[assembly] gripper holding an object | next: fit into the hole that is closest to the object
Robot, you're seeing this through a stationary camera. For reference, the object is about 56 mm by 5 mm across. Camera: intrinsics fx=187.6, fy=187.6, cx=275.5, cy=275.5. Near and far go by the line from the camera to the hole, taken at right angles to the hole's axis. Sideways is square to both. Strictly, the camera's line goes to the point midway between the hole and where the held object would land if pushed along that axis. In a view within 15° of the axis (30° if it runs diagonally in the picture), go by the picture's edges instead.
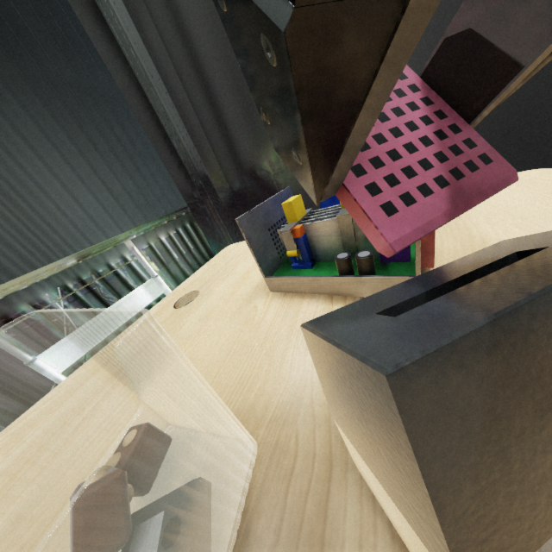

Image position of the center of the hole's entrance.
[465, 278]

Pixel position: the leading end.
[458, 215]

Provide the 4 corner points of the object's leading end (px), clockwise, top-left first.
[386, 259], [504, 188], [521, 178], [397, 253]

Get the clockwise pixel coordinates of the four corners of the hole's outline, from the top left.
[374, 313], [516, 251], [550, 246], [394, 317]

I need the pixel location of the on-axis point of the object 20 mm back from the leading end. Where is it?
[414, 166]

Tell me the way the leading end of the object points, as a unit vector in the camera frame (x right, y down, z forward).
[0.50, 0.84, -0.20]

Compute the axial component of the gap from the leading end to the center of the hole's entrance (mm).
17.9

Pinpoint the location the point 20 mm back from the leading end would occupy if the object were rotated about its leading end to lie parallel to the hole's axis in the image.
[434, 152]

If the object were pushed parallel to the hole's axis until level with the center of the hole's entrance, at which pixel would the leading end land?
[481, 273]

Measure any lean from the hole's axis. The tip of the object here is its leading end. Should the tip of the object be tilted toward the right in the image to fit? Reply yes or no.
no

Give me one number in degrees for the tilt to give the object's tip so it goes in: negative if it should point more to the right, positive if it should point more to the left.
+15°

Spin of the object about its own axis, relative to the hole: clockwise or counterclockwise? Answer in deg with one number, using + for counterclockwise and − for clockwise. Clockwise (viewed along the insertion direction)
+1

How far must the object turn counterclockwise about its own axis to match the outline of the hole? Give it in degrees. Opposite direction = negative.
-1

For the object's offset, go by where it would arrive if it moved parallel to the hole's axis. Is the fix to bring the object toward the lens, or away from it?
Toward the lens, 3.4 mm.

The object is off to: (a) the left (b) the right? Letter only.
b

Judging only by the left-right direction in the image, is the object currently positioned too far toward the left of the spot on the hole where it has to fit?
No
